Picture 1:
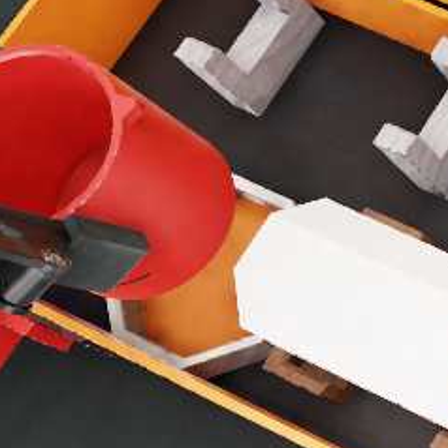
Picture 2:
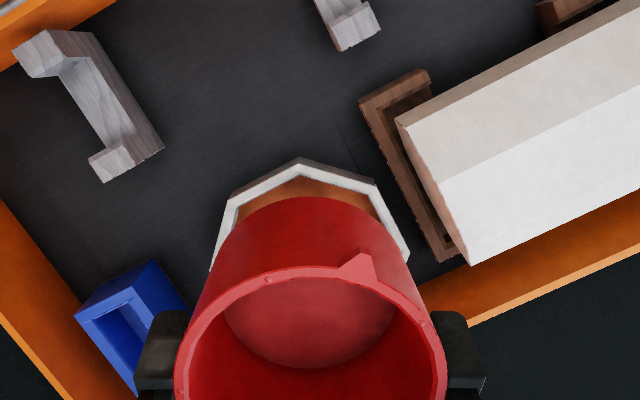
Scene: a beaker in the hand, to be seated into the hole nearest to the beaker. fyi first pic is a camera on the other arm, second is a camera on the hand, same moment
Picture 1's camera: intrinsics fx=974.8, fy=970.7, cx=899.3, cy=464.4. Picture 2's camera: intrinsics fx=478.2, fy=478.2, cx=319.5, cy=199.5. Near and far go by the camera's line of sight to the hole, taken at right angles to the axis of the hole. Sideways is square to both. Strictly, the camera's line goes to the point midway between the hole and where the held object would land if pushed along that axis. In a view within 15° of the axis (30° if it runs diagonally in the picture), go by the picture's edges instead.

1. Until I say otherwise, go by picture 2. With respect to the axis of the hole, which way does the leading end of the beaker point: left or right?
Left
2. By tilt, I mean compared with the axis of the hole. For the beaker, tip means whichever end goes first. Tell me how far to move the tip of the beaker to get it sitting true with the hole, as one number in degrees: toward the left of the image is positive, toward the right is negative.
-2°
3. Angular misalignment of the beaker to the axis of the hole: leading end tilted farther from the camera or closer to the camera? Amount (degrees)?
1 degree closer
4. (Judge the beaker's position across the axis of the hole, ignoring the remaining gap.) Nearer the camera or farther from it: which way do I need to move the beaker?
Farther from it.
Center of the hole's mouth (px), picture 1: (202, 267)
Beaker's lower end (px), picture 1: (145, 213)
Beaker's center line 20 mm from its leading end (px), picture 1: (88, 180)
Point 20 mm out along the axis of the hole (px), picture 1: (155, 239)
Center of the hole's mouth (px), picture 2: (309, 262)
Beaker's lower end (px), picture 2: (309, 288)
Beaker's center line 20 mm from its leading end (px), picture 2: (310, 328)
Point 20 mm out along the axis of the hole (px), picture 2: (308, 289)
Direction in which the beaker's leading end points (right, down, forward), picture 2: [-0.03, -0.32, 0.95]
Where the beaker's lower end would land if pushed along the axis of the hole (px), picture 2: (311, 246)
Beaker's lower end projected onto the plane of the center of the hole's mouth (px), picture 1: (220, 258)
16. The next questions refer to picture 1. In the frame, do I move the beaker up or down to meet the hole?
down
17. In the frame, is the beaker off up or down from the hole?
up
